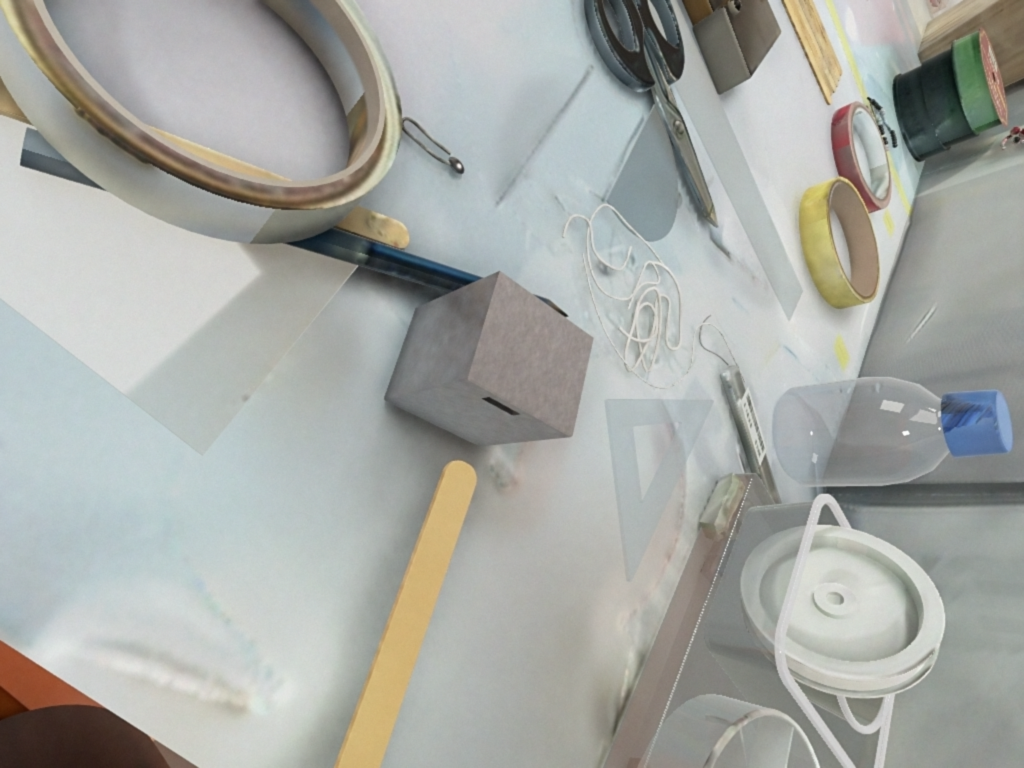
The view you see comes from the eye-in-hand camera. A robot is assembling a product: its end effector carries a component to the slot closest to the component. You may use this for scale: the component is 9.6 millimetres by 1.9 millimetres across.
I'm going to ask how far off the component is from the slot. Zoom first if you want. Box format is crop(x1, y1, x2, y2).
crop(330, 350, 590, 610)
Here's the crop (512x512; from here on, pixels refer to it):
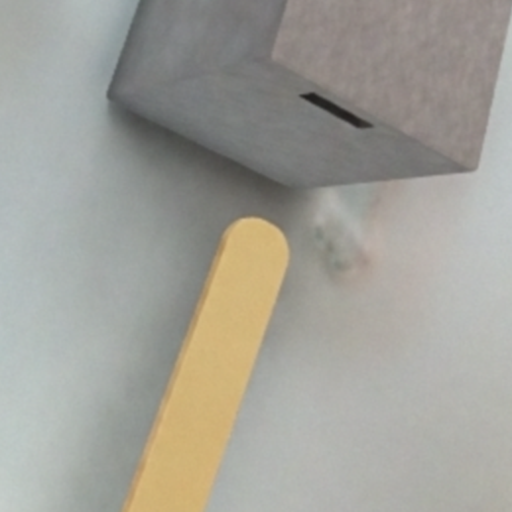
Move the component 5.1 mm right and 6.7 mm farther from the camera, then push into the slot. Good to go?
No. That move goes the wrong way. Swing the component's back end 3.5° right, pivoting on its leading end. Roll it 2.7° clockwise, as seen from its back end. Move the component 5.1 mm right and 6.7 mm closer to the camera. Then push it straight in.
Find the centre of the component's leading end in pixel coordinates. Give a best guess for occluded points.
(265,222)
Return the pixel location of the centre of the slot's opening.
(337,111)
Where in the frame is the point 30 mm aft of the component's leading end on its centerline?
(183,453)
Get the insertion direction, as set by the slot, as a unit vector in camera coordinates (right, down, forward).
[0.24, -0.90, 0.37]
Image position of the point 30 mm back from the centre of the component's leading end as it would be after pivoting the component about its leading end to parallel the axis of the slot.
(198,458)
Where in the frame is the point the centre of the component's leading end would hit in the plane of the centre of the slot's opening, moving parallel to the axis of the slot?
(295,116)
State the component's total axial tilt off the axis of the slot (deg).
3.8°
